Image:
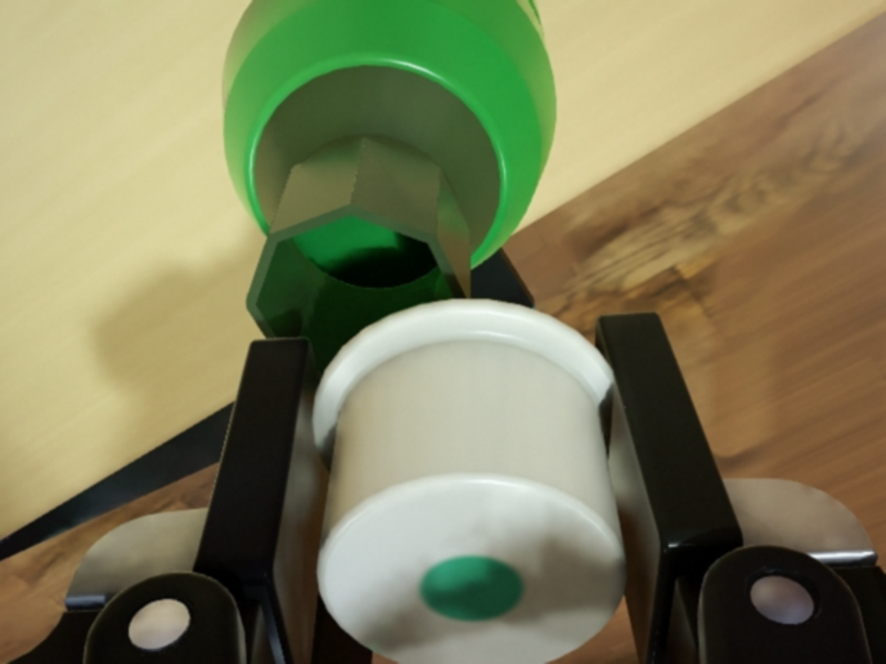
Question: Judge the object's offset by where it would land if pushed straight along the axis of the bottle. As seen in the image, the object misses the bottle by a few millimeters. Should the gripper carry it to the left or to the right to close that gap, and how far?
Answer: To the left, 14.8 mm

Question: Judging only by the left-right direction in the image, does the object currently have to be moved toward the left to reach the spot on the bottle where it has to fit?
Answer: Yes

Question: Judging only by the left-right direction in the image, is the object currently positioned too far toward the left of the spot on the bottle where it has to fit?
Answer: No

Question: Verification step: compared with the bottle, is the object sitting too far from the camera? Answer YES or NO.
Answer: YES

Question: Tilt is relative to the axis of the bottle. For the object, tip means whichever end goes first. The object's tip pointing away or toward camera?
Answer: toward

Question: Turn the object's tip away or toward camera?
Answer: away

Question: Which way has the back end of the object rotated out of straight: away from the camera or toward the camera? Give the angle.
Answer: Away from the camera, 2°
